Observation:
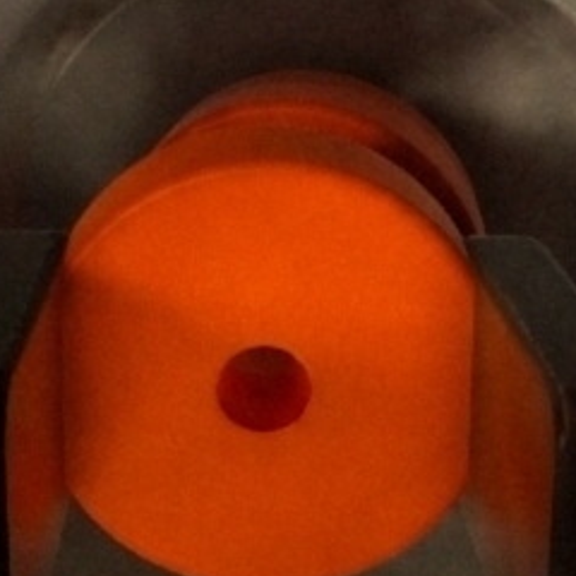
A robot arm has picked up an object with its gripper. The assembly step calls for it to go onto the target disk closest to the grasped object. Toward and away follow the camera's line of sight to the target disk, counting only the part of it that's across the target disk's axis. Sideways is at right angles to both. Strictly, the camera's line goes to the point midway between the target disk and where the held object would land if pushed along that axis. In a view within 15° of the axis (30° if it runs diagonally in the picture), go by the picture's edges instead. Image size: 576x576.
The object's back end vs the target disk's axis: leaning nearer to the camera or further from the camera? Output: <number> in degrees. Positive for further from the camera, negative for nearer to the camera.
1

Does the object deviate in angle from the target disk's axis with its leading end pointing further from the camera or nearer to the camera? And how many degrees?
1° nearer

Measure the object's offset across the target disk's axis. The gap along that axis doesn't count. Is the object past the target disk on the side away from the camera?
No

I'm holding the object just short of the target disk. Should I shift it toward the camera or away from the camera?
I should shift it away from the camera.

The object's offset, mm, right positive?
-0.8 mm

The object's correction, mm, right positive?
0.8 mm

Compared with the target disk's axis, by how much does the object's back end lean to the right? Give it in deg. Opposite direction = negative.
11

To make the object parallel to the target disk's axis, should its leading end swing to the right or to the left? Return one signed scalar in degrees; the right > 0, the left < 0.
11
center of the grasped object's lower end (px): (264, 330)
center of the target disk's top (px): (288, 294)
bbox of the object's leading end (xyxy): [47, 123, 482, 524]
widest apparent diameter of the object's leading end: 436 px
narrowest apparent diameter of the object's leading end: 402 px
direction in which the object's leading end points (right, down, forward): [0.02, -0.22, 0.97]
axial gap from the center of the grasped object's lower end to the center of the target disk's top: 14.1 mm
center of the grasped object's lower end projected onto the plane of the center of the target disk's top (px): (286, 277)
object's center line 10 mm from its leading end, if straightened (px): (245, 374)
